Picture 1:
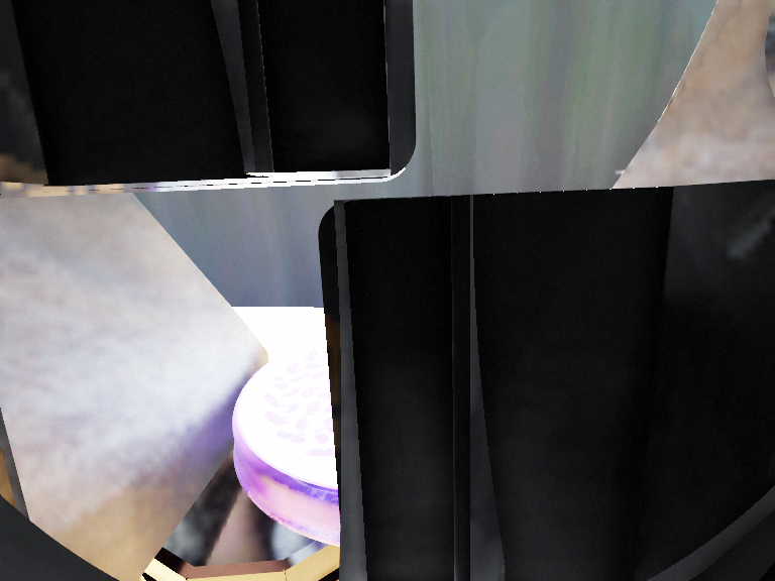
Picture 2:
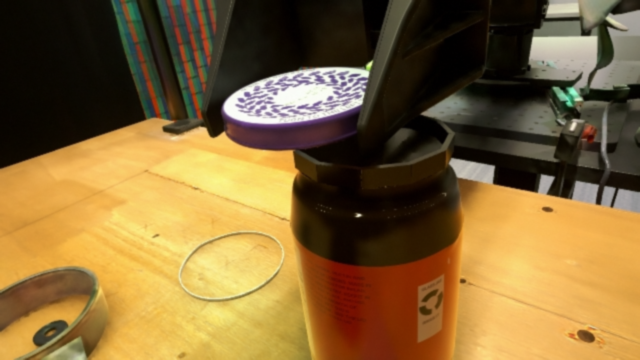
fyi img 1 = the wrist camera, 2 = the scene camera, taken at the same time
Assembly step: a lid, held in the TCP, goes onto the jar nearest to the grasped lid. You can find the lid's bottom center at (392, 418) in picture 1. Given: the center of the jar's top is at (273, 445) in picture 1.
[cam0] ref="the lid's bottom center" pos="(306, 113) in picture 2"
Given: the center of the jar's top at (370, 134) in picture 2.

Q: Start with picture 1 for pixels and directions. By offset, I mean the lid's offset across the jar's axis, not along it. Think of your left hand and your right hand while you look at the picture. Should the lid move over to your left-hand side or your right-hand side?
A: It should move over to the left-hand side.
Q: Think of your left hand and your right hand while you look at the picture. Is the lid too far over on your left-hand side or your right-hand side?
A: It's too far over on the right-hand side.
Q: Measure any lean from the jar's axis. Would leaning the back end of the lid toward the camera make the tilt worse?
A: No
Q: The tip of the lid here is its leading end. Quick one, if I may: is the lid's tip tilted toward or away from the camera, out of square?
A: Toward
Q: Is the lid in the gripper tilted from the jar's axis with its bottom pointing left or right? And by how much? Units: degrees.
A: 1° left
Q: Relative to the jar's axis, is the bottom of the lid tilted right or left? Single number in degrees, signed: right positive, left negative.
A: -1
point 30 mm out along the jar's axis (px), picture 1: (252, 328)
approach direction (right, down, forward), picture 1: [0.04, 0.93, 0.36]
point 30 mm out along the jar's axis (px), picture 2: (366, 52)
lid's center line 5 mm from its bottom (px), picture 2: (304, 101)
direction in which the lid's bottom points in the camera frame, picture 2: [0.14, 0.85, 0.51]
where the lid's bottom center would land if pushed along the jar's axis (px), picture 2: (308, 128)
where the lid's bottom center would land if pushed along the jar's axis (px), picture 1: (393, 441)
